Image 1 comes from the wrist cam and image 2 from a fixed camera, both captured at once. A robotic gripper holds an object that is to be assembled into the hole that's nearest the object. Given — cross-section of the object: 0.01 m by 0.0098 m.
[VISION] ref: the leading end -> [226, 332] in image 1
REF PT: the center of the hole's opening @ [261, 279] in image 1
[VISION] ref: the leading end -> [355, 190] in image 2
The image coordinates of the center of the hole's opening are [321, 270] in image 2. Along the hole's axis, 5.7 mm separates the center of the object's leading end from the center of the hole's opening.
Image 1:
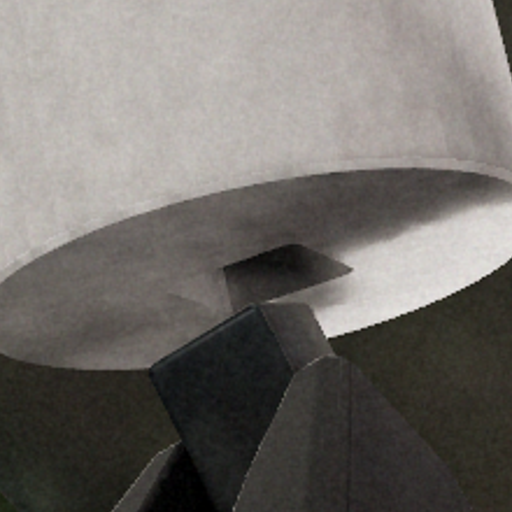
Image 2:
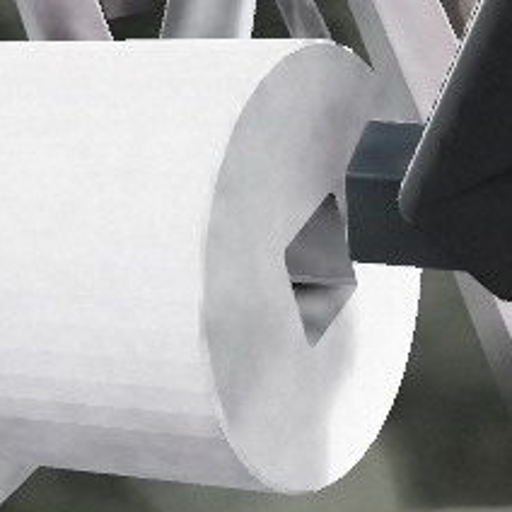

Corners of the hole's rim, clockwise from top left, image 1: [159, 289], [294, 241], [358, 270], [231, 313]
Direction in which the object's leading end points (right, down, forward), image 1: [-0.46, -0.87, 0.19]
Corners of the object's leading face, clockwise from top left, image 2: [365, 115], [369, 208], [346, 265], [341, 171]
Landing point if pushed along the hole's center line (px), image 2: [302, 189]
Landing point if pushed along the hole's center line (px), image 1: [211, 256]
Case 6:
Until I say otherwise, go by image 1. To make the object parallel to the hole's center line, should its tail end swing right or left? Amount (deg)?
Left, 16°
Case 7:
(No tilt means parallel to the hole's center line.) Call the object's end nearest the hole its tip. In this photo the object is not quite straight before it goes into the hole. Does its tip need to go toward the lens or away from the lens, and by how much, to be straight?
Away from the lens, 5°
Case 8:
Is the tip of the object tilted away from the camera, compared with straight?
No
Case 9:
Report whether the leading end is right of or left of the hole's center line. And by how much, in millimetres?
Left, 3.2 mm
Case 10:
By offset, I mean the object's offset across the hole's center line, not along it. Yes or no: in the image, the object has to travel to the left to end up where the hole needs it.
No
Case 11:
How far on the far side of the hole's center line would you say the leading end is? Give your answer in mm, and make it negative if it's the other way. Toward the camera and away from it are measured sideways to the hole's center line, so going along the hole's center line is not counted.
-8.2
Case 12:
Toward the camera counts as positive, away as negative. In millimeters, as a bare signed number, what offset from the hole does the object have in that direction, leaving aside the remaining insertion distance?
8.2
